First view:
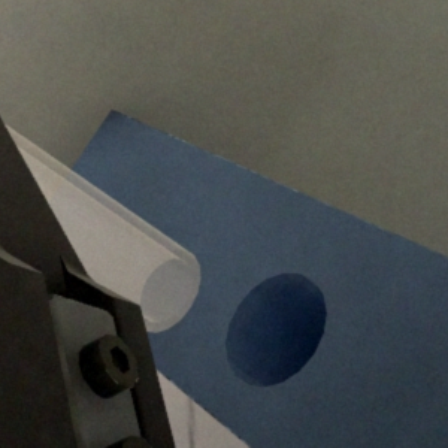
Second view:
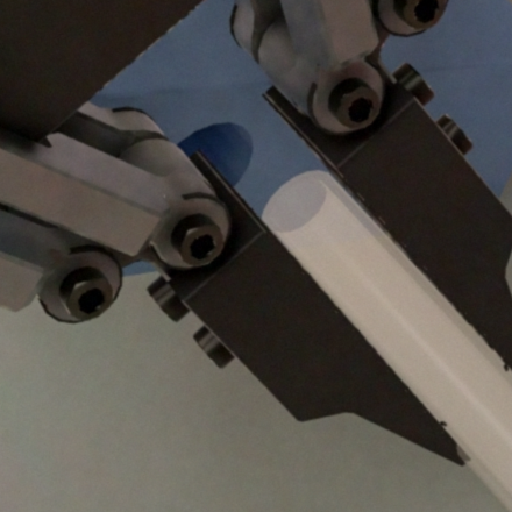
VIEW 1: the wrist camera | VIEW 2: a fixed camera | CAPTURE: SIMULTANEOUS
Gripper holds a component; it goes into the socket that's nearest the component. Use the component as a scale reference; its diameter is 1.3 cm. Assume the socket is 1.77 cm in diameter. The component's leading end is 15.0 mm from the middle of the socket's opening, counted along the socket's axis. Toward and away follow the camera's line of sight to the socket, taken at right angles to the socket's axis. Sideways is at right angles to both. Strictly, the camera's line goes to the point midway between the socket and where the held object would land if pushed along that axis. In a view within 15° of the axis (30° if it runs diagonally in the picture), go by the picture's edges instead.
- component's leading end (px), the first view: [165, 290]
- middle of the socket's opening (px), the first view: [274, 328]
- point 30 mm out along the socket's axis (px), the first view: [130, 225]
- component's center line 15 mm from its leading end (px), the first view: [92, 240]
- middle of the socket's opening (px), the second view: [202, 169]
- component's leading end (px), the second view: [298, 205]
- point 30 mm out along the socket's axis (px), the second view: [315, 300]
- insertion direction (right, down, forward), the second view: [-0.60, -0.60, 0.53]
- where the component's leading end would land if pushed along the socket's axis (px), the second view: [242, 143]
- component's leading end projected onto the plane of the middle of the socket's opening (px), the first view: [234, 338]
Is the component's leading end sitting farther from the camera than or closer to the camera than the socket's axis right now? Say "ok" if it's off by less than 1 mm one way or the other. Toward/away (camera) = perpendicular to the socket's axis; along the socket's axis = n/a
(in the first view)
farther
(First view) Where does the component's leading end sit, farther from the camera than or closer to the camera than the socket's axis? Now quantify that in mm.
farther, 6 mm
